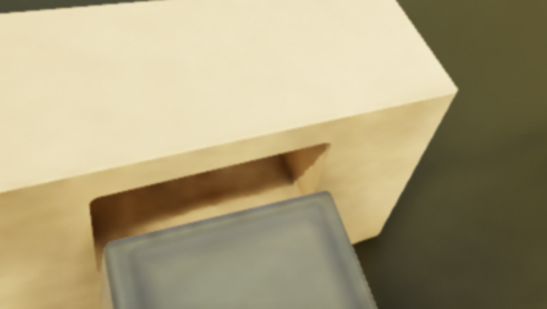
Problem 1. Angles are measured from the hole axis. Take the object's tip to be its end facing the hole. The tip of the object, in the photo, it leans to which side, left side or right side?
right
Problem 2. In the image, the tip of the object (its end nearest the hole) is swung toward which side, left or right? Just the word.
right
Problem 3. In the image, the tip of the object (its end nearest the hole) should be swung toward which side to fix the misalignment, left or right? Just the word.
left
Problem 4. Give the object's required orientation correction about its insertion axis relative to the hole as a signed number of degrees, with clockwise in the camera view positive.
-3°
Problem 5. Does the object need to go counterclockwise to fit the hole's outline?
Yes
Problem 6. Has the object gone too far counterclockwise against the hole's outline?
No
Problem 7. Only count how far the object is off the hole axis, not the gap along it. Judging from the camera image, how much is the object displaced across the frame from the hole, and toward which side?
2.3 mm toward the left
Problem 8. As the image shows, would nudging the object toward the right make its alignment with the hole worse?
No
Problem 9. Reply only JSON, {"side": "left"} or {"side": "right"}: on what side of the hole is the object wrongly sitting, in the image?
{"side": "left"}
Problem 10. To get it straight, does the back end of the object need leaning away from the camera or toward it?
Toward the camera
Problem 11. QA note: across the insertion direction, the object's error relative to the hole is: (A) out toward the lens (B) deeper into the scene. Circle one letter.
B
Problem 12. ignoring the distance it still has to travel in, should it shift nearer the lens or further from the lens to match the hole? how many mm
nearer the lens, 6.5 mm
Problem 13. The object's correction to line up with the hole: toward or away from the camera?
Toward
